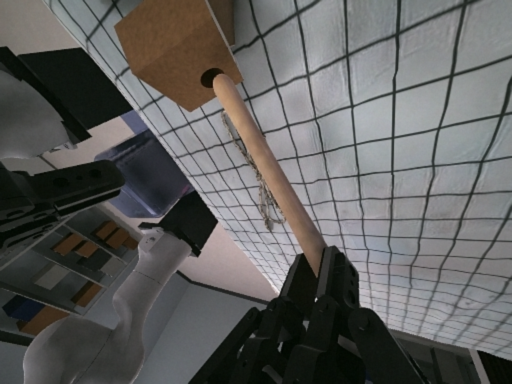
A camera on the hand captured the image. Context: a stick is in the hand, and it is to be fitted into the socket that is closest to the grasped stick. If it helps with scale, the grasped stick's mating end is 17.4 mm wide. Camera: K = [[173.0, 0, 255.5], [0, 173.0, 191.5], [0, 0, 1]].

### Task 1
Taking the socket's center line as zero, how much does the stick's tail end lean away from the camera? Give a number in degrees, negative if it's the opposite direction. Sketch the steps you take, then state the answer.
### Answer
Leading end at (219, 80)
50 mm back along its center line: (248, 130)
If it were straight, that would be at (242, 135)
The difference has a component of 1.6 px nearer to the camera
At about 0.48 px/mm, that's 1.6 / 0.48 = 3.3 mm
Its tail end leans asin(3.3 / 50) = 4° that way, so its leading end points further from the camera
Answer: -4
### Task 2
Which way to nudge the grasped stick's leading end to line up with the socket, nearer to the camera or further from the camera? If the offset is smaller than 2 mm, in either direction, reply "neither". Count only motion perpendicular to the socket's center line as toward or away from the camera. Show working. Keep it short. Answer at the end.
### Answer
Leading end at (219, 80), socket at (212, 78)
Gap along the axis ≈ 14.8 mm
Pushed straight in, it lands at (213, 64)
Its miss has a component of 12.7 px nearer to the camera
Scale that way ≈ 0.89 px/mm
Offset = 12.7 / 0.89 = 14.3 mm
Answer: further
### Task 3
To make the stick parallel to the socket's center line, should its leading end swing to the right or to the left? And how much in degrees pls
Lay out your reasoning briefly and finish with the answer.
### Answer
Leading end at (219, 80)
50 mm back along its center line: (248, 130)
If it were straight, that would be at (242, 135)
The difference has a component of 6.6 px to the right
At about 1.25 px/mm, that's 6.6 / 1.25 = 5.3 mm
Its tail end leans asin(5.3 / 50) = 6° that way, so its leading end points to the left
Answer: right, 6°
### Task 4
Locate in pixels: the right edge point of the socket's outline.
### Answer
(224, 73)
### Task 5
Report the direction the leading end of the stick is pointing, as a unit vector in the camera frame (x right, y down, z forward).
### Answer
[-0.47, -0.87, 0.12]
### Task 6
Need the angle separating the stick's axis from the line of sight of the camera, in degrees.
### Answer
50°
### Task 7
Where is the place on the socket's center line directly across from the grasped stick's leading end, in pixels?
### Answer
(218, 93)
